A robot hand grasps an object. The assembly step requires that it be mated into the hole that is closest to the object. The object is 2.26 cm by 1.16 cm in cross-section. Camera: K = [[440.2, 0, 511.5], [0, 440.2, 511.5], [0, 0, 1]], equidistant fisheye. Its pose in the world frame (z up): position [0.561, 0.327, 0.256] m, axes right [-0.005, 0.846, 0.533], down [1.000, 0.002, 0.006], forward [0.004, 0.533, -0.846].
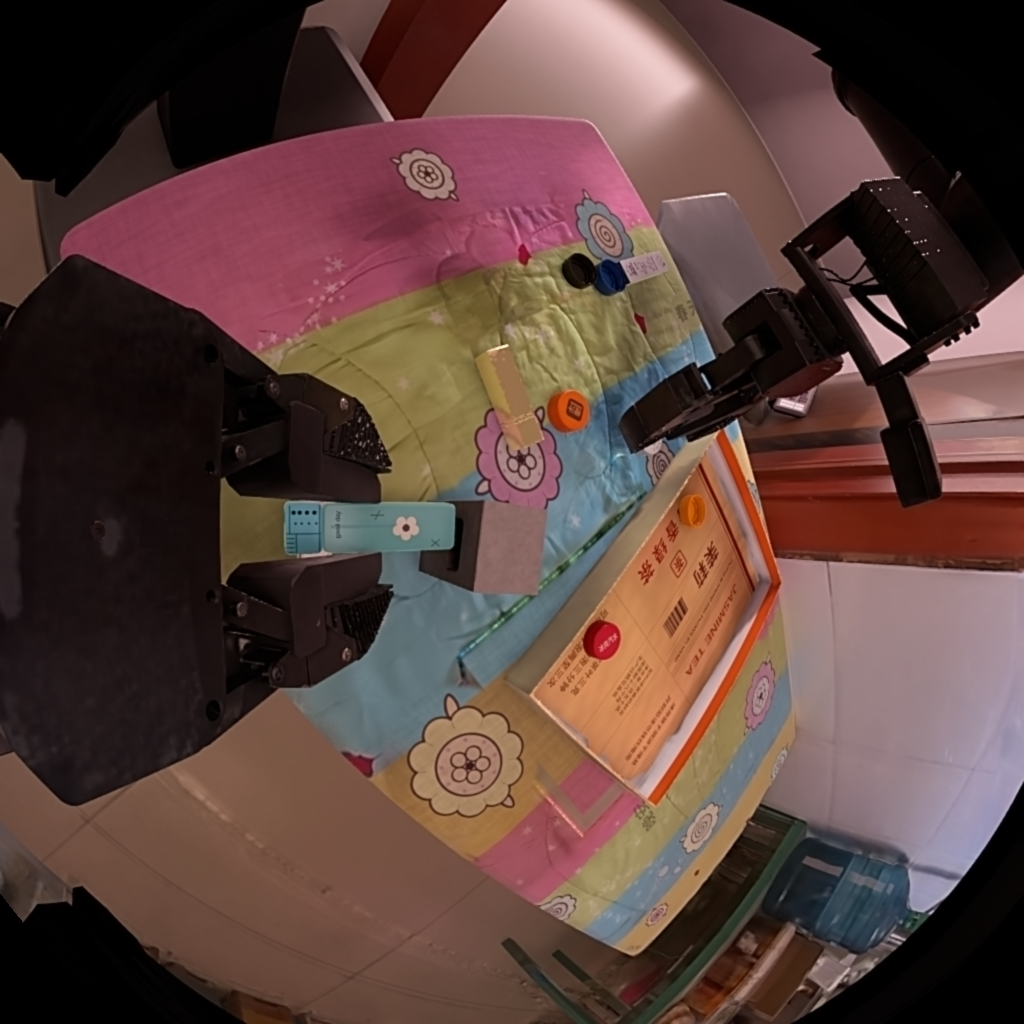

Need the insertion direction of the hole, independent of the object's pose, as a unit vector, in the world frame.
[0.12, 0.99, 0.00]
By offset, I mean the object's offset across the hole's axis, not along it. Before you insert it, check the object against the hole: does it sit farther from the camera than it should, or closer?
Closer
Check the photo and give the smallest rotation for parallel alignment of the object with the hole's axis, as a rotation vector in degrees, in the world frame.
[0, 0, -7]
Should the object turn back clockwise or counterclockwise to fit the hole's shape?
counterclockwise
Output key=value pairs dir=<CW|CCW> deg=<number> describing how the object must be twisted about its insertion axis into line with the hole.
dir=CCW deg=5
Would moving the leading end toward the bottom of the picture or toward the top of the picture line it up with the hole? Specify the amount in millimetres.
down, 9.4 mm
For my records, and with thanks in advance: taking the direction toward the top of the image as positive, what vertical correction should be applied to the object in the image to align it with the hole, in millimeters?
-9.4 mm
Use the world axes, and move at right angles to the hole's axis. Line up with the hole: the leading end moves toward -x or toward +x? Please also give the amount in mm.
+x, 9.3 mm
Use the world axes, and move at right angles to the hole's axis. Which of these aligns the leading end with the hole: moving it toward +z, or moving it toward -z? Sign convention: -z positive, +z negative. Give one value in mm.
2.5
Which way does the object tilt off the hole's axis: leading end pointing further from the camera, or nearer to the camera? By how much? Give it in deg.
0°
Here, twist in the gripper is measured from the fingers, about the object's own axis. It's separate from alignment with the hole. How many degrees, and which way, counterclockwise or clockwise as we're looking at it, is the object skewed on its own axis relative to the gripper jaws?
8 degrees clockwise
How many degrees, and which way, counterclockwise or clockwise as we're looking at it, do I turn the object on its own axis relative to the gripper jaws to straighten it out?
8 degrees counterclockwise
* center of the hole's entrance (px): (454, 544)
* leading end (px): (451, 525)
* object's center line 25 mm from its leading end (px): (404, 526)
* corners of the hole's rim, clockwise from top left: (450, 517), (464, 518), (457, 573), (444, 569)
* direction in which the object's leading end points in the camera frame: [0.85, 0.00, 0.53]
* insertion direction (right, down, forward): [0.84, 0.13, 0.53]
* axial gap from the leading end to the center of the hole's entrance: 3.5 mm
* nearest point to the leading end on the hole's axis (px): (447, 543)
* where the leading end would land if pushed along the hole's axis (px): (458, 526)
